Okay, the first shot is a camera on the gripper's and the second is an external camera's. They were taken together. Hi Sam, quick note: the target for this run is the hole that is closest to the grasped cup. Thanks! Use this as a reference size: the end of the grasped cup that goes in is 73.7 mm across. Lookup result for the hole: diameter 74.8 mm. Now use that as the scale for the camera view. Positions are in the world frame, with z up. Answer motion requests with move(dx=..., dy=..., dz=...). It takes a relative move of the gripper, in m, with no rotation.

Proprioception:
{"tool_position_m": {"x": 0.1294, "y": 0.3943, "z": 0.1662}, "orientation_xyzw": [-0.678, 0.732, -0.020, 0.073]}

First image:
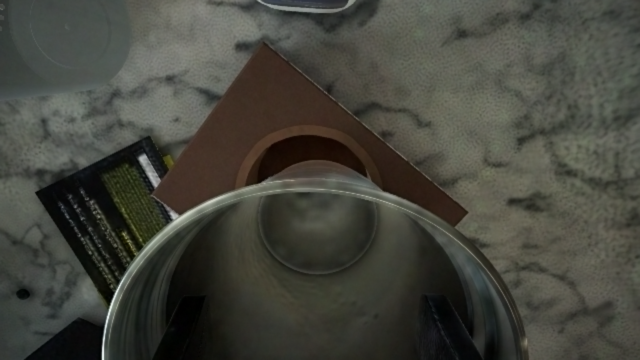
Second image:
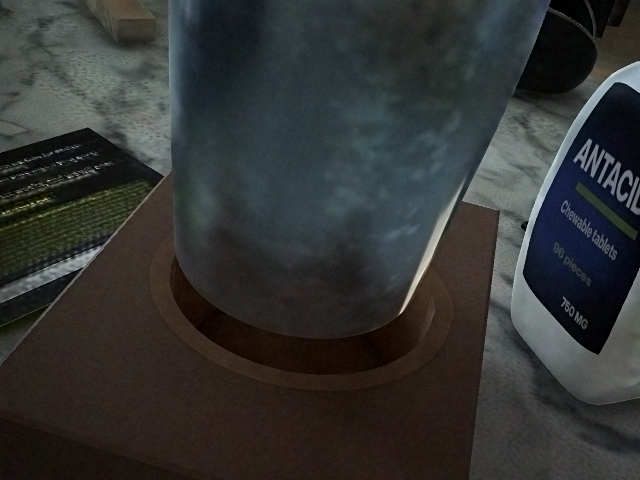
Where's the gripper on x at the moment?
0.1294 m

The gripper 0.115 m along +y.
move(dx=0.0000, dy=0.1150, dz=0.0000)
